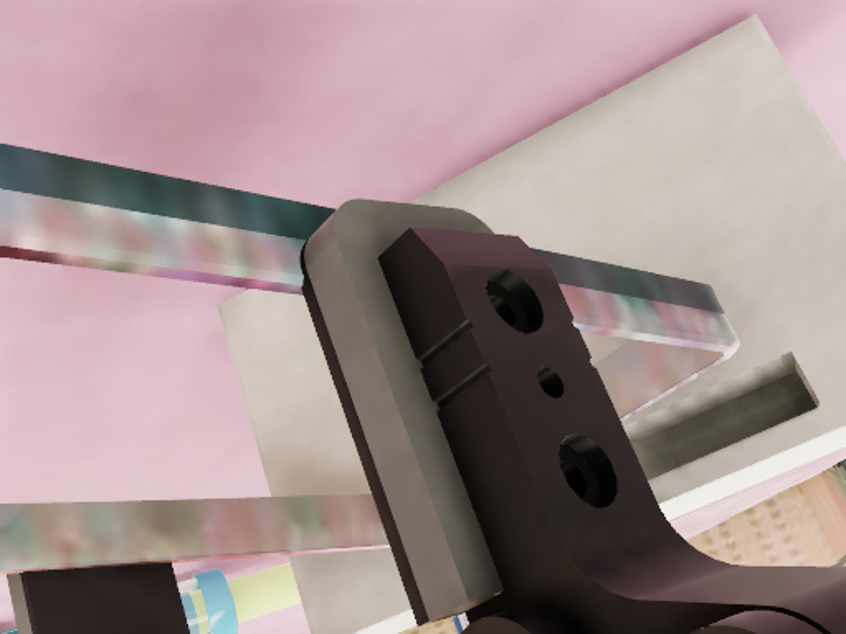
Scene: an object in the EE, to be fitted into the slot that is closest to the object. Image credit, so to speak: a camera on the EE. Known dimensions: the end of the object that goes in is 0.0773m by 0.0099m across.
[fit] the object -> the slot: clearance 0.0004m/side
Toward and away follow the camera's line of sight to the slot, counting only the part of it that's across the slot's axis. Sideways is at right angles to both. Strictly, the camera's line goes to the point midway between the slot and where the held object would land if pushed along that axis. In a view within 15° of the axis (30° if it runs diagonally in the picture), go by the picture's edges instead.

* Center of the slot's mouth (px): [600, 468]
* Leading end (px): [548, 434]
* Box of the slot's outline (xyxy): [405, 350, 821, 577]
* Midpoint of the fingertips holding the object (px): [200, 393]
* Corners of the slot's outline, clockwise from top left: [405, 523], [791, 350], [821, 406], [423, 577]
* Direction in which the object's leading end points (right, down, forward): [0.74, 0.11, 0.66]
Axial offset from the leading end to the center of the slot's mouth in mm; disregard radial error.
Can't tell exactly when looking along the axis: roughly 18 to 38 mm. A look from the side would settle it.
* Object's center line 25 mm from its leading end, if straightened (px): [499, 408]
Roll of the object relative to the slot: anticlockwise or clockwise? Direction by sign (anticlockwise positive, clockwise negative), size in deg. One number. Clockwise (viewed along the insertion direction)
-1
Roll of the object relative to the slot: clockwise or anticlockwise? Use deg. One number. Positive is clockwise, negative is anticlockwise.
1
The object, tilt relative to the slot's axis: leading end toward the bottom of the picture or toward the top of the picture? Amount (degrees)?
16° up
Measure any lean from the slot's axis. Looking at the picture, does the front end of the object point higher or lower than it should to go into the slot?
higher
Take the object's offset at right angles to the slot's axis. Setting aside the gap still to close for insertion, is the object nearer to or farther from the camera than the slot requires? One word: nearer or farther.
farther
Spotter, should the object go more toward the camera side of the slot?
Yes
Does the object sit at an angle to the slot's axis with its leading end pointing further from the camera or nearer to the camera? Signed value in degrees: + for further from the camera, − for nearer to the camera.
-21
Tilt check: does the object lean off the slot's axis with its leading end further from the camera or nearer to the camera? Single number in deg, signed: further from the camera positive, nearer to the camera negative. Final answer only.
-21
